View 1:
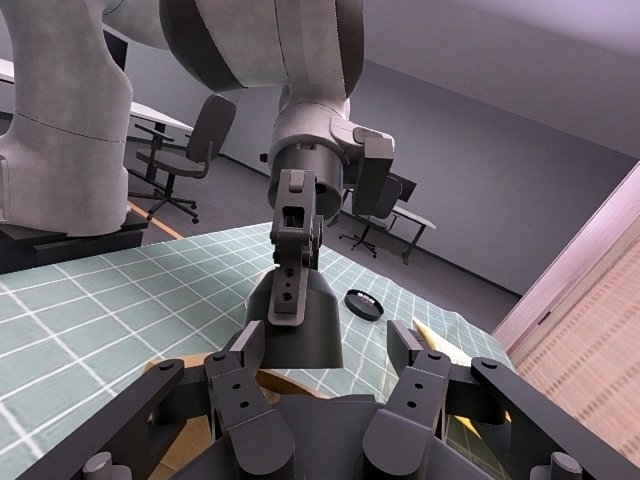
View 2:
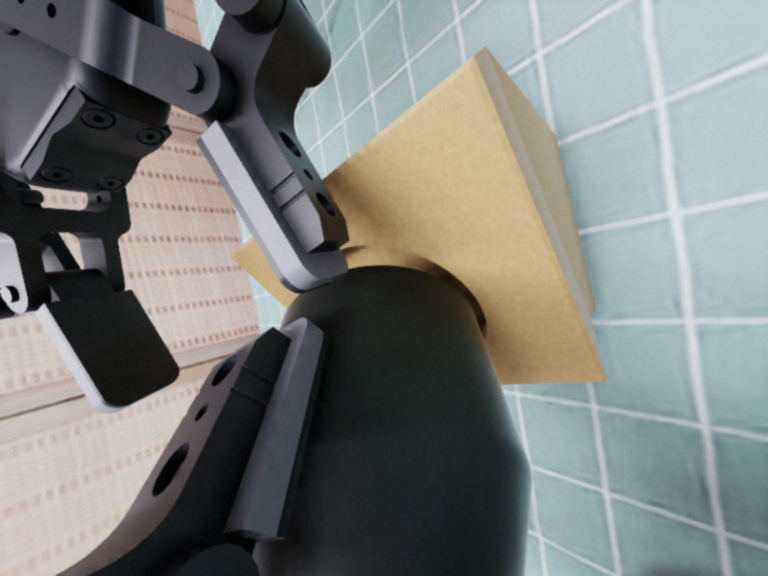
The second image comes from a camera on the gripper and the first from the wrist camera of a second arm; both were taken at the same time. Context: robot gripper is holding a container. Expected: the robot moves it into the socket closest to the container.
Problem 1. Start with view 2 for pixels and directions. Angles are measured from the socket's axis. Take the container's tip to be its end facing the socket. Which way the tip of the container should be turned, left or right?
It should be turned to the right.
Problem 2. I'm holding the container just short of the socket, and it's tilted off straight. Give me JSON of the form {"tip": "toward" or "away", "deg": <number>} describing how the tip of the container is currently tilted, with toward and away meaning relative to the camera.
{"tip": "away", "deg": 14}
